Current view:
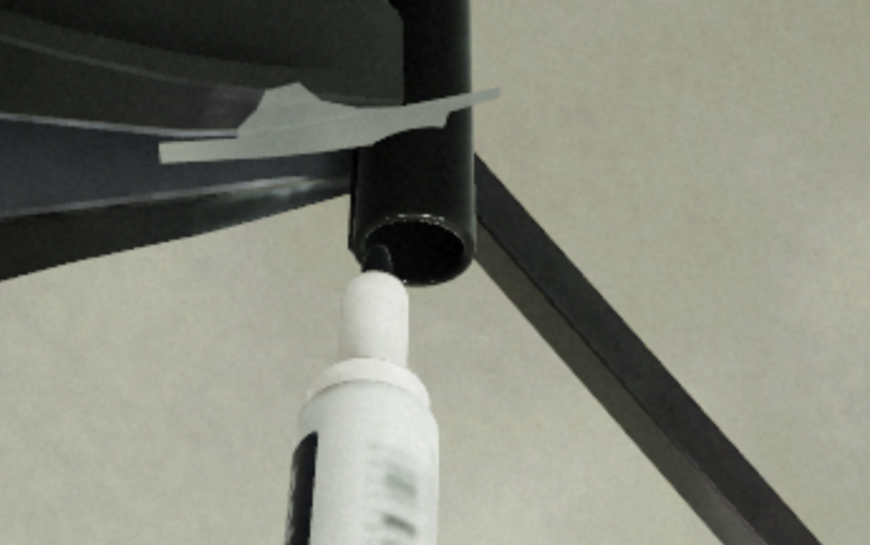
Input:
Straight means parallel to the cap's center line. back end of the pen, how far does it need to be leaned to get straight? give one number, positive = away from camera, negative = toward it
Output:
+15°

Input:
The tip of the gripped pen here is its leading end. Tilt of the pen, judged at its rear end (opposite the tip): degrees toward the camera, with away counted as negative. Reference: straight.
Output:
15°

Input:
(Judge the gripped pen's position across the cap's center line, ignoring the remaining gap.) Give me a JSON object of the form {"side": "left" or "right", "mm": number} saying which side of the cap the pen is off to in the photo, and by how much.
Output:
{"side": "left", "mm": 4}

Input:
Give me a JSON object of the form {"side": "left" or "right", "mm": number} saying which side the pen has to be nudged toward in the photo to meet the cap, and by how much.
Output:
{"side": "right", "mm": 4}

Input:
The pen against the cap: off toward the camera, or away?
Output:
toward the camera
